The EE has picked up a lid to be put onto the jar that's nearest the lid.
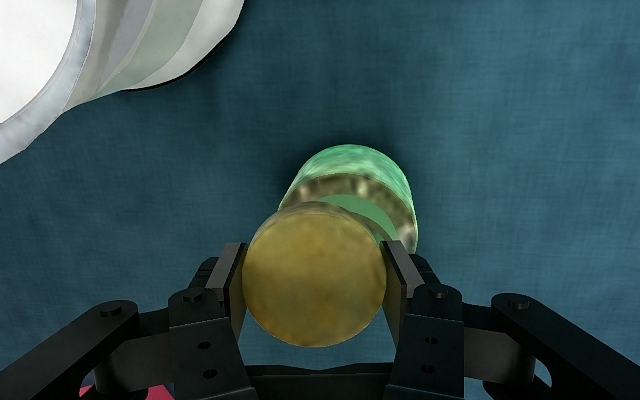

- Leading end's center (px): (313, 265)
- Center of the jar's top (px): (340, 260)
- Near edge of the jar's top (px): (351, 211)
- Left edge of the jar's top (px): (284, 248)
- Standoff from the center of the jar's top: 0.009 m
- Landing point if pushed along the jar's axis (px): (317, 252)

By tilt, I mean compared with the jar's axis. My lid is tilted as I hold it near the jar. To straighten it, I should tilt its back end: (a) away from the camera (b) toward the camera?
a

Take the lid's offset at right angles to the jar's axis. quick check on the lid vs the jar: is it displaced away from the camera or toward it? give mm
toward the camera, 2 mm

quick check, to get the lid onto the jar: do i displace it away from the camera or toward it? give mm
away from the camera, 2 mm

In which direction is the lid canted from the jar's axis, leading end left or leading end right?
Left

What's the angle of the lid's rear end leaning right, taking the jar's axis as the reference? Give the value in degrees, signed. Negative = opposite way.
7
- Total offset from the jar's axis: 0.009 m
